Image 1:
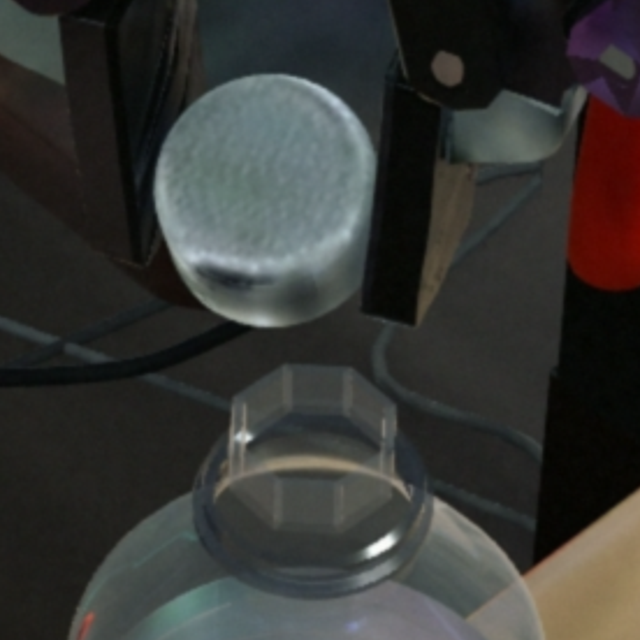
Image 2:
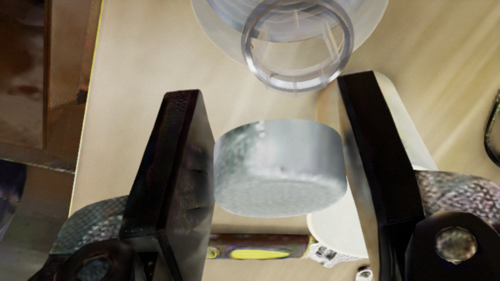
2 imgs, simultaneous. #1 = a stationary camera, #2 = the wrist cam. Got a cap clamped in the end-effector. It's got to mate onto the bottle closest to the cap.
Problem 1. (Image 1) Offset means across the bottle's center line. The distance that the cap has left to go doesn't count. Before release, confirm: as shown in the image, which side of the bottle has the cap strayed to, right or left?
Left
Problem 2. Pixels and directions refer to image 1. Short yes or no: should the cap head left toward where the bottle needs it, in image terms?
No
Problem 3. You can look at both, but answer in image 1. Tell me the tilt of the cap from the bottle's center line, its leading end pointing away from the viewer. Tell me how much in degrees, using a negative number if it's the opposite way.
22
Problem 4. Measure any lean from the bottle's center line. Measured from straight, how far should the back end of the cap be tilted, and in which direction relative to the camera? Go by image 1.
22°, away from the camera
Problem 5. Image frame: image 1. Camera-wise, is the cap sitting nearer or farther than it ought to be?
farther
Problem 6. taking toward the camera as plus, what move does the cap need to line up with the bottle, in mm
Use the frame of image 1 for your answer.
+4 mm
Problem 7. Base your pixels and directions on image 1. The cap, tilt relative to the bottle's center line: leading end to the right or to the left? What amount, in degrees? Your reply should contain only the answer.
Right, 8 degrees
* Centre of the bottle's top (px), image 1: (313, 425)
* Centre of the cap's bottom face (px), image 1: (276, 220)
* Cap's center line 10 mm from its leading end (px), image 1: (264, 185)
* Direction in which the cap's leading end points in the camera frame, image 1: [0.08, 0.34, 0.94]
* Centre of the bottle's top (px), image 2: (296, 64)
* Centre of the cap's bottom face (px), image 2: (277, 148)
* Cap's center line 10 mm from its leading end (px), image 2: (281, 195)
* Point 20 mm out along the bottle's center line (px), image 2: (302, 116)
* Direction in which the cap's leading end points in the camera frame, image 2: [-0.06, -0.91, 0.41]
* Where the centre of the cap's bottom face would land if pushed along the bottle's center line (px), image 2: (273, 59)
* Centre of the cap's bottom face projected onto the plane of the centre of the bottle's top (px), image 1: (277, 401)
